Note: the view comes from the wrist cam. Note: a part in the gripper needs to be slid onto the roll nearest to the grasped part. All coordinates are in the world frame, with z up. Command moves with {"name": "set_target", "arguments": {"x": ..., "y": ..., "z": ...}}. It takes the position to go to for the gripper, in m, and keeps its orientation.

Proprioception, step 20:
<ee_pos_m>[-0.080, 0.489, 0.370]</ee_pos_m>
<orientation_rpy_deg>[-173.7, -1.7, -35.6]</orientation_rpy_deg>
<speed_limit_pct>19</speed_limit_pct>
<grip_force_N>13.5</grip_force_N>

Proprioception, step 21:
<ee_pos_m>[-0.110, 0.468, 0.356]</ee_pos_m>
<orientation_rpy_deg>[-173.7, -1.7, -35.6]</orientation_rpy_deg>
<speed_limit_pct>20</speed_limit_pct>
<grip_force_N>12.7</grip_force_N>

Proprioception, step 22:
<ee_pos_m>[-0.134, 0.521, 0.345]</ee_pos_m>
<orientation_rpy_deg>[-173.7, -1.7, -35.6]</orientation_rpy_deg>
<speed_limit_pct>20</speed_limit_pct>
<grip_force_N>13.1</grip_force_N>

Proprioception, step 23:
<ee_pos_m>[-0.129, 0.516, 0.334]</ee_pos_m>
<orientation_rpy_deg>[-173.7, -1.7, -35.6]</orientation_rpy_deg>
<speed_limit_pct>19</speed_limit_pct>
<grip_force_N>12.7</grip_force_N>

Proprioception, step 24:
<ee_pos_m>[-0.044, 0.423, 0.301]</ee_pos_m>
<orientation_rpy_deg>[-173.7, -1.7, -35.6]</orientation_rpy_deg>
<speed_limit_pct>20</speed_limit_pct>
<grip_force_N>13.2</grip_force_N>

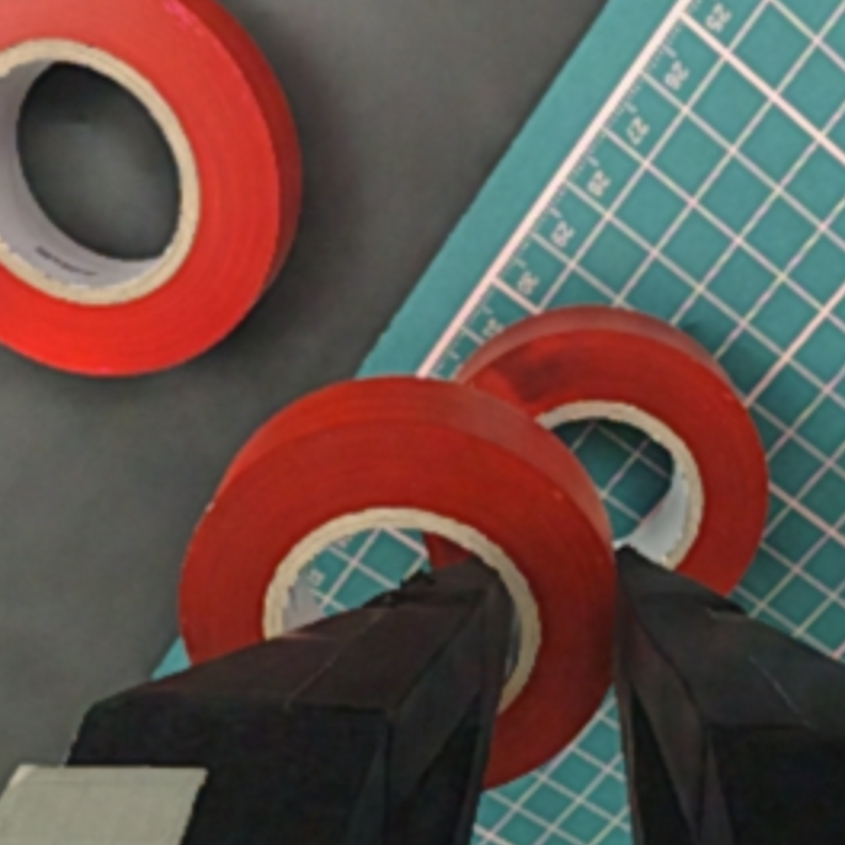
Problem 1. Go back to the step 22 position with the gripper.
{"name": "set_target", "arguments": {"x": -0.134, "y": 0.521, "z": 0.345}}
